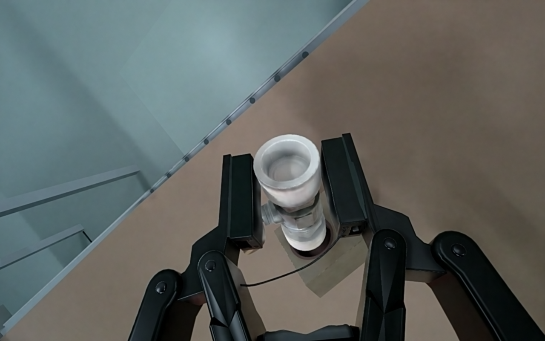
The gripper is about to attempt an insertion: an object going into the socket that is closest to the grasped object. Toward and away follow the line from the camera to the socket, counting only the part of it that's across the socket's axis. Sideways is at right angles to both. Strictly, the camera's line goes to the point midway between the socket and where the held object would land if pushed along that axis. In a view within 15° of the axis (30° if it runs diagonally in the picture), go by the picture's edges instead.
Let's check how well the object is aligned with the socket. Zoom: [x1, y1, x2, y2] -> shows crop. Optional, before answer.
[160, 120, 370, 330]
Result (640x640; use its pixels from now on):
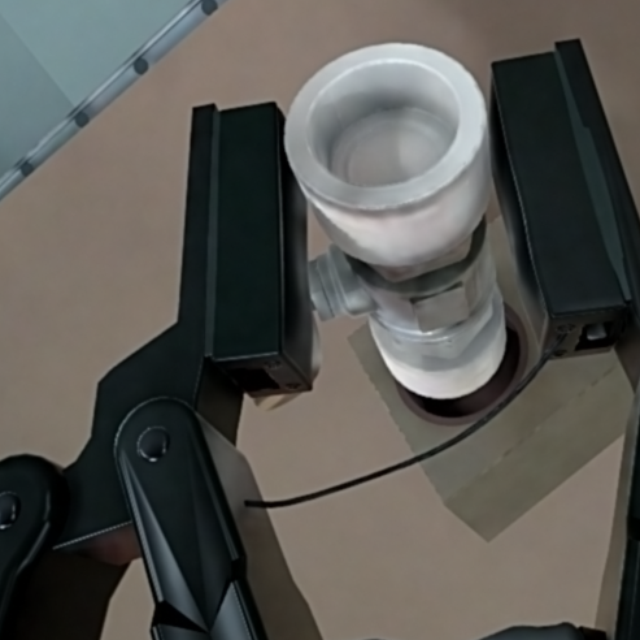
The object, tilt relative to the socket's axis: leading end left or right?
Left
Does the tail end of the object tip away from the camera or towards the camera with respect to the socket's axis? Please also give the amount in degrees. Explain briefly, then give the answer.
Leading end at [442, 336]
50 mm back along its center line: [419, 254]
If it were straight, that would be at [356, 233]
The difference has a component of 47.7 px towards the camera
At about 3.26 px/mm, that's 47.7 / 3.26 = 14.6 mm
Its tail end leans asin(14.6 / 50) = 17° that way, so its leading end points away from the camera
Answer: 17° towards
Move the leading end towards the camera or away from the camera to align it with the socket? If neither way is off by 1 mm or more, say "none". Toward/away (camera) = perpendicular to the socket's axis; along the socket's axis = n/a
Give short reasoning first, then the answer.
Leading end at [442, 336], socket at [458, 355]
Gap along the axis ≈ 12.4 mm
Pushed straight in, it lands at [459, 357]
Its miss has a component of 2.0 px towards the camera
Scale that way ≈ 3.07 px/mm
Offset = 2.0 / 3.07 = 0.7 mm
Answer: none
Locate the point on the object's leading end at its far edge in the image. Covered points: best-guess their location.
[407, 289]
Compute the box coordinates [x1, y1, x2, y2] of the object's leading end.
[381, 279, 505, 398]
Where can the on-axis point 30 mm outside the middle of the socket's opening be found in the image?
[414, 302]
